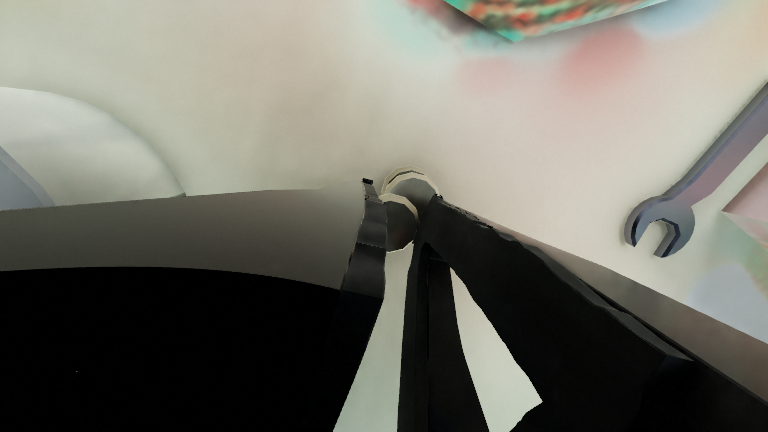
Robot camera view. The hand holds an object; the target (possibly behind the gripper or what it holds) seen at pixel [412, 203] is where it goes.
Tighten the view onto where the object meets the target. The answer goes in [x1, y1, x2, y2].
[300, 110, 500, 310]
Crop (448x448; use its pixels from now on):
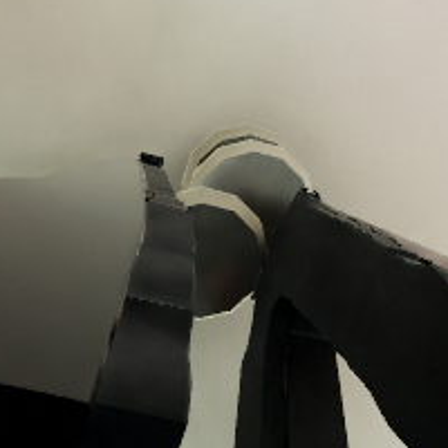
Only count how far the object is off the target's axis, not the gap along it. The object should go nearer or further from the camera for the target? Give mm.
Nearer, 1.9 mm.
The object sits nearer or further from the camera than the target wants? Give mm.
Further, 1.9 mm.
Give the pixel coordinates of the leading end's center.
(199, 248)
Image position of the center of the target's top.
(252, 208)
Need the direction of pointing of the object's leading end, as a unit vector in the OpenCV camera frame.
[-0.04, -0.33, 0.94]
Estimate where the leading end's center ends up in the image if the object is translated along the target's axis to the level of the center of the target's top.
(198, 243)
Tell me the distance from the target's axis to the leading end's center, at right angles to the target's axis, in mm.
8.1
